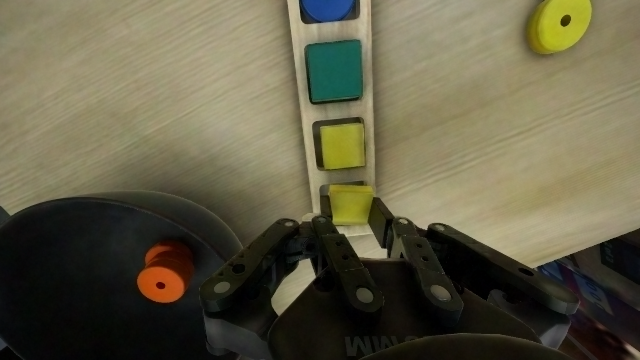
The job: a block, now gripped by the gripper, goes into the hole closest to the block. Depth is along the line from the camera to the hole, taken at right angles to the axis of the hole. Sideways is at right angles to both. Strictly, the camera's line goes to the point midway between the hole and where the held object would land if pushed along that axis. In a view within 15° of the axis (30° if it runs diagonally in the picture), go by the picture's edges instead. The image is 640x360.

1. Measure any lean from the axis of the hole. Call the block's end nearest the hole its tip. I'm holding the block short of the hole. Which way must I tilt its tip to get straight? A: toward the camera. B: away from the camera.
B

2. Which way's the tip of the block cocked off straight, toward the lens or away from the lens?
Toward

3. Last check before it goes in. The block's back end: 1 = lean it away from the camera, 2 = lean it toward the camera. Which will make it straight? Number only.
2

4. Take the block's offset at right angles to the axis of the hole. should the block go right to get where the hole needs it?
no

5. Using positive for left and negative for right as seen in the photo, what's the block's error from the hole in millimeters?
-3.6 mm

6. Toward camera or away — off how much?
5.0 mm toward the camera.

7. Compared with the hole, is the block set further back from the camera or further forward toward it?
Further forward

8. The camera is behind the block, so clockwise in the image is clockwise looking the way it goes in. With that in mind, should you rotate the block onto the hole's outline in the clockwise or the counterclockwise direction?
Rotate it in the counterclockwise direction.

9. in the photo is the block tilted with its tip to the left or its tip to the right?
right

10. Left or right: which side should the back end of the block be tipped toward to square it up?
Right
